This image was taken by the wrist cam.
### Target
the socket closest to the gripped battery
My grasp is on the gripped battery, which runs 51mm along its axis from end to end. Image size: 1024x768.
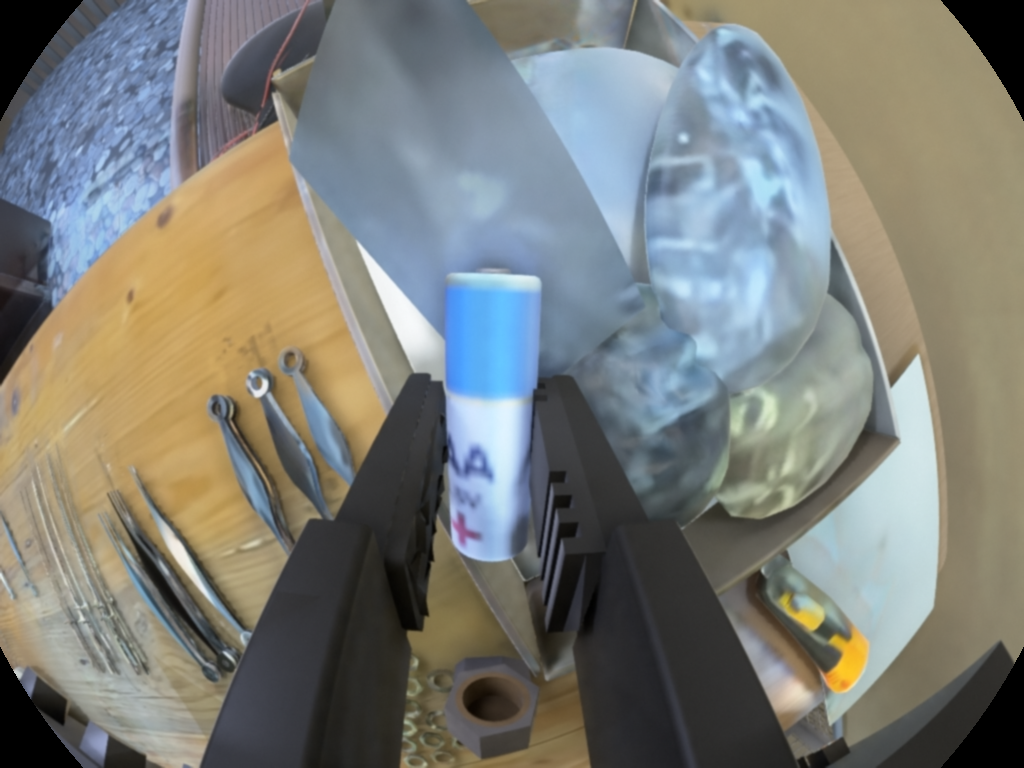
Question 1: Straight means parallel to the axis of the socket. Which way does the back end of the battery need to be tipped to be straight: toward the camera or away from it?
The back end needs to be tipped away from the camera.

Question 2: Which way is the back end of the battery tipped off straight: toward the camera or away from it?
The back end is tipped toward the camera.

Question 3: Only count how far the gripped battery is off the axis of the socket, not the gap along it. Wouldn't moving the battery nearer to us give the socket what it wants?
No

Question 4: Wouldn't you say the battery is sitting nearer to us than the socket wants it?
Yes

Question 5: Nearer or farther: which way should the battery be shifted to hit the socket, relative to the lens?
Farther
